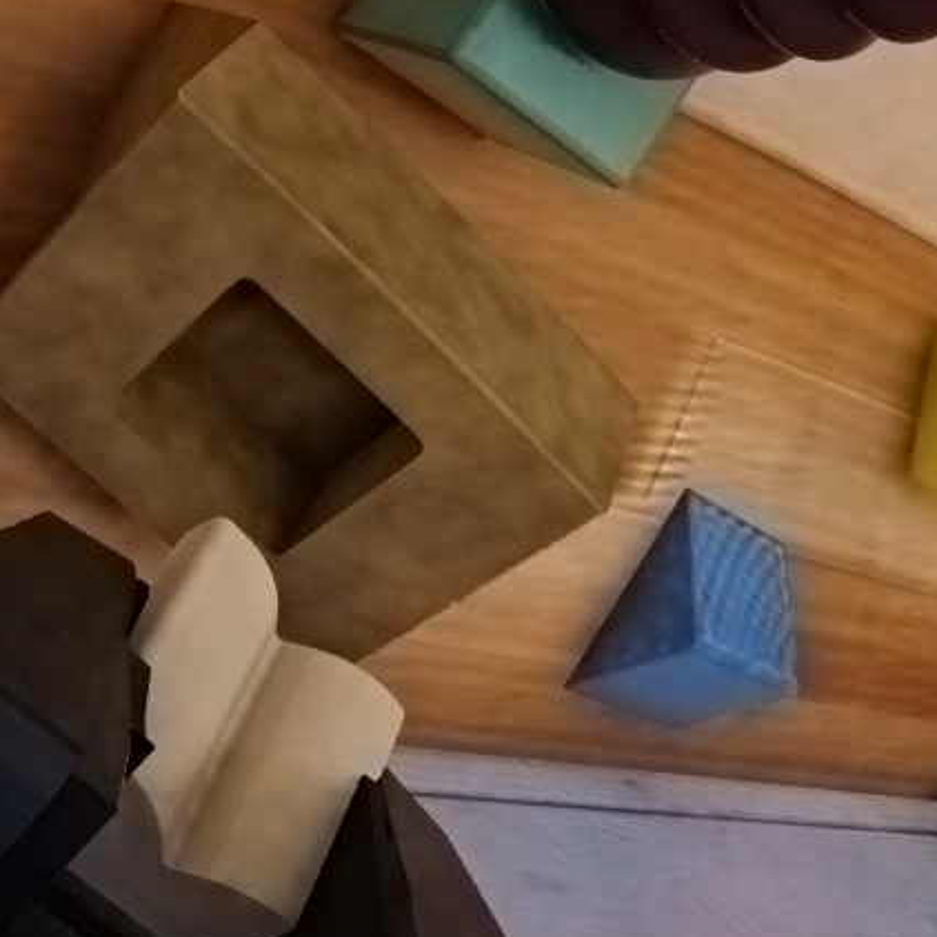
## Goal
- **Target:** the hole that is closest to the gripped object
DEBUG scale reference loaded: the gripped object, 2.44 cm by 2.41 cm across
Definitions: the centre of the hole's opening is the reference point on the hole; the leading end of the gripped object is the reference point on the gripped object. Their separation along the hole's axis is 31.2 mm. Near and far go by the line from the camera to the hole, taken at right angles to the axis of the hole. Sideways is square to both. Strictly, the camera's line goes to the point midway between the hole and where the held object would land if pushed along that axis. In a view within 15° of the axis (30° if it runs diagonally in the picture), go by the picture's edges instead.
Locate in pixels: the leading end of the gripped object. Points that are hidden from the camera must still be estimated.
(222, 661)
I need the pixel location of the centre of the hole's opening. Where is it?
(261, 425)
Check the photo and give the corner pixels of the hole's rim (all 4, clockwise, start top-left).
(105, 406), (245, 271), (430, 448), (276, 560)
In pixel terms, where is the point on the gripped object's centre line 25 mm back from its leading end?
(107, 881)
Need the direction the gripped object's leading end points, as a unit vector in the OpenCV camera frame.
[0.31, -0.72, 0.62]
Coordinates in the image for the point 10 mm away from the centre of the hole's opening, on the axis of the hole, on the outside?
(225, 480)
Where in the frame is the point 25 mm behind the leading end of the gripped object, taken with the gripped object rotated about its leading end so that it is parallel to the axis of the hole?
(105, 878)
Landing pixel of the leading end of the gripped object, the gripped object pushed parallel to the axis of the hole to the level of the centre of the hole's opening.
(334, 461)
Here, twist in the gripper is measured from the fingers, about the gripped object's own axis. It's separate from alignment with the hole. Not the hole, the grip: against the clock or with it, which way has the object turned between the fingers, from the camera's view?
with
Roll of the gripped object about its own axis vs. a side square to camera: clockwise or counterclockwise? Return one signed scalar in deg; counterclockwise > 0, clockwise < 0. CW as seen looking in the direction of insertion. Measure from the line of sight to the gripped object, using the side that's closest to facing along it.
-26
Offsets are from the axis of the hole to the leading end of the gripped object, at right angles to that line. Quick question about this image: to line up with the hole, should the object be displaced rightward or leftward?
It should be displaced leftward.
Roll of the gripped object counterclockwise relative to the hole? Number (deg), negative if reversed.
-7
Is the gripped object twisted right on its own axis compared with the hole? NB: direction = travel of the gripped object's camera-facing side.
yes
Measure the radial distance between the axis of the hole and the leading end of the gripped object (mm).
8 mm
